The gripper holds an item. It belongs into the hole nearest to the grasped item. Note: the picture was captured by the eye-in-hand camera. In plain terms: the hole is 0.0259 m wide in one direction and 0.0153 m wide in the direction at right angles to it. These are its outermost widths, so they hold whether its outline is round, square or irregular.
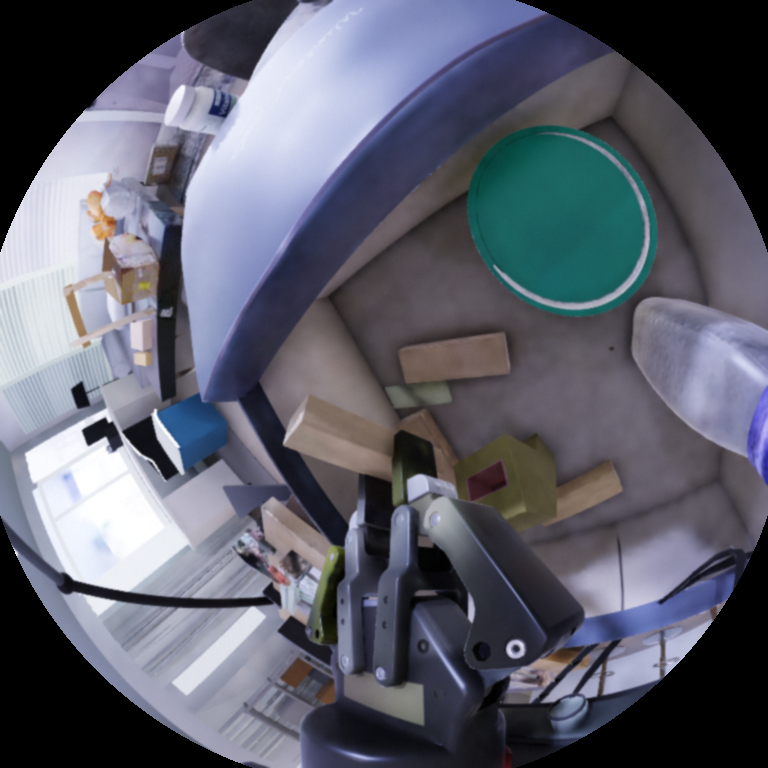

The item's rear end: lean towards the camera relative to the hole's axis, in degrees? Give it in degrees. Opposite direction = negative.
-1
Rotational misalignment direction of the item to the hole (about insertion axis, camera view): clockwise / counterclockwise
clockwise
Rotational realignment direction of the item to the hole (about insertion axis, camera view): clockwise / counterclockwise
counterclockwise
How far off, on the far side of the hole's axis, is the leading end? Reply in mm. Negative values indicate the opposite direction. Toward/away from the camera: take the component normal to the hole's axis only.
16.1
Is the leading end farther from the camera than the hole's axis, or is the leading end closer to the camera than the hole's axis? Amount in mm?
farther, 16.1 mm
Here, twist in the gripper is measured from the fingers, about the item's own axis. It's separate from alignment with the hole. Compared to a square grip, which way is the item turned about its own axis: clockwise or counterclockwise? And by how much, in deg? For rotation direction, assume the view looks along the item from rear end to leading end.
clockwise, 6°
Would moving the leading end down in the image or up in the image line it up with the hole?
up
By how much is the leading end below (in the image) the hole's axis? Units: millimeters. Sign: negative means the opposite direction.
4.0
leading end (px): (426, 470)
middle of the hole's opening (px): (485, 481)
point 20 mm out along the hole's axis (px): (463, 474)
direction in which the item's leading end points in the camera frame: [0.83, 0.41, 0.39]
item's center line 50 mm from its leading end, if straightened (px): (345, 441)
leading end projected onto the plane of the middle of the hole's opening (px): (464, 482)
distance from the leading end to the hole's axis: 16.6 mm
